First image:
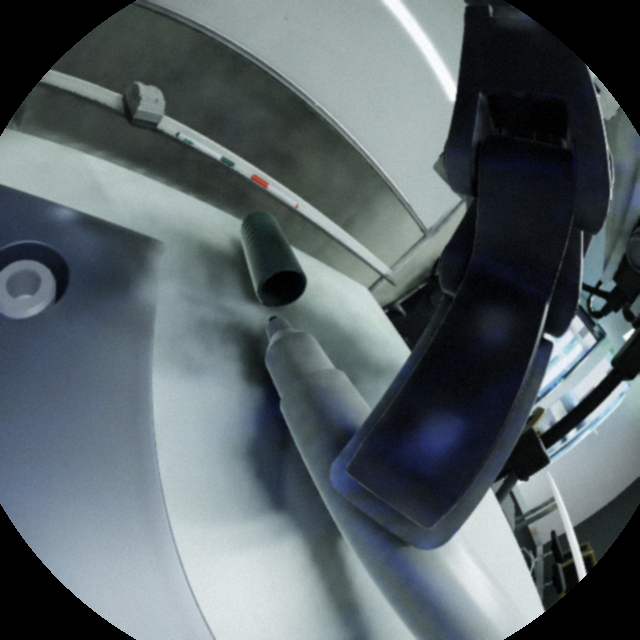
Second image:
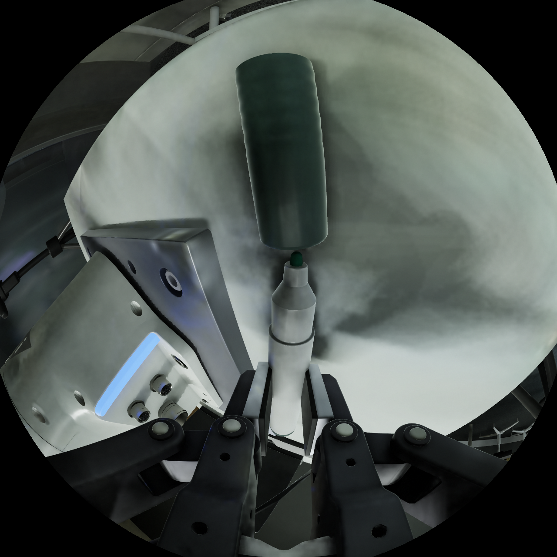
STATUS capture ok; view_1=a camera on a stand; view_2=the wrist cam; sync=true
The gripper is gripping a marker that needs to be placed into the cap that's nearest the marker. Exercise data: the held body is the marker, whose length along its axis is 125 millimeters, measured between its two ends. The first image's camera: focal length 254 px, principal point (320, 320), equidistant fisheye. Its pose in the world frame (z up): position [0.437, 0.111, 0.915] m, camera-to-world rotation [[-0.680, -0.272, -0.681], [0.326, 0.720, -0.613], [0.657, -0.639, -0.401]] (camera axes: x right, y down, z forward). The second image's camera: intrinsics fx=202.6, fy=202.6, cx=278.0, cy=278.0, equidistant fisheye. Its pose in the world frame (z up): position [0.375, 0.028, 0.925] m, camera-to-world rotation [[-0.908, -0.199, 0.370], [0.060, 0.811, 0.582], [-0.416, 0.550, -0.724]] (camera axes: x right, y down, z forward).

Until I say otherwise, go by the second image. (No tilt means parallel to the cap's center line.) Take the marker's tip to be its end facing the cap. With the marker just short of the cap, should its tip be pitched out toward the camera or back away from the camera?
Out toward the camera
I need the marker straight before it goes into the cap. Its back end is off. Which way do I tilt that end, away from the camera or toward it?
Away from the camera.
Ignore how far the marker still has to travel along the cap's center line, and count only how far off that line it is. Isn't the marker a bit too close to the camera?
No
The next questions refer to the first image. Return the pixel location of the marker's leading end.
(272, 318)
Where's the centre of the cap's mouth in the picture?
(283, 289)
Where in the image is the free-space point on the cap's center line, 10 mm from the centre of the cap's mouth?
(292, 311)
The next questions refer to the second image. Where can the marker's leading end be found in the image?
(296, 251)
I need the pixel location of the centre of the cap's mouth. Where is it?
(293, 235)
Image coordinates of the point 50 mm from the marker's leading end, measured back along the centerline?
(288, 363)
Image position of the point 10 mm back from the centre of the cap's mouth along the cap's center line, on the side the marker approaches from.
(296, 268)
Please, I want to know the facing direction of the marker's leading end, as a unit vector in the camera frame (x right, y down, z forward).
[0.02, -0.90, -0.44]
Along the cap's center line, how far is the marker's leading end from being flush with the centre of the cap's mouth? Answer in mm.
8 mm
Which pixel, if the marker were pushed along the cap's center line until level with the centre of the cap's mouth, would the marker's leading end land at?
(294, 226)
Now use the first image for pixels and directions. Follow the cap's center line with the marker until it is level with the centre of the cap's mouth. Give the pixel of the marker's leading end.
(266, 300)
